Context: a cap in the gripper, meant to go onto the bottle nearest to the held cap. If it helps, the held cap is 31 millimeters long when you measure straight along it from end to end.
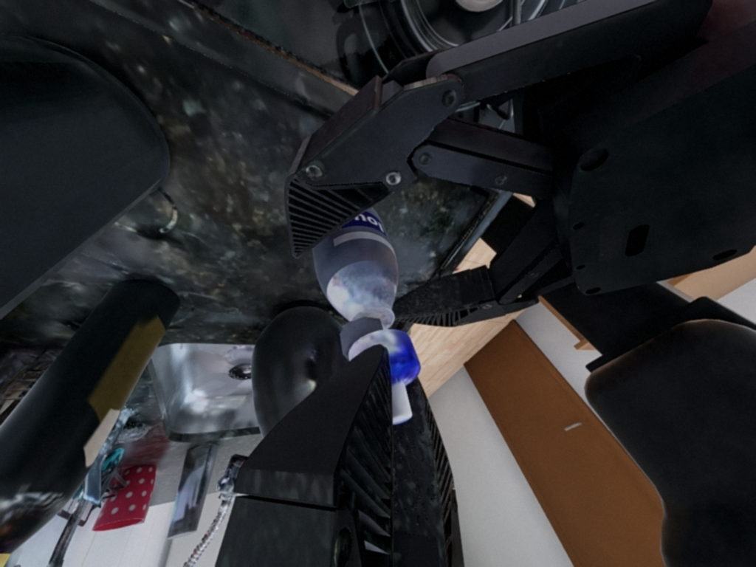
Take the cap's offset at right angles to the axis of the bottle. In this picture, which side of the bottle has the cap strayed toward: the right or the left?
It has strayed toward the right.
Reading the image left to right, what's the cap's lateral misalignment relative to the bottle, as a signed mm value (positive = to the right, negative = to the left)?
+6 mm
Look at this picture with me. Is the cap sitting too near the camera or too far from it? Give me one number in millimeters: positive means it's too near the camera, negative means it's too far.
+7 mm
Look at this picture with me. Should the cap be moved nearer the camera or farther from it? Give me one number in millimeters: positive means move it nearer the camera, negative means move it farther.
-7 mm
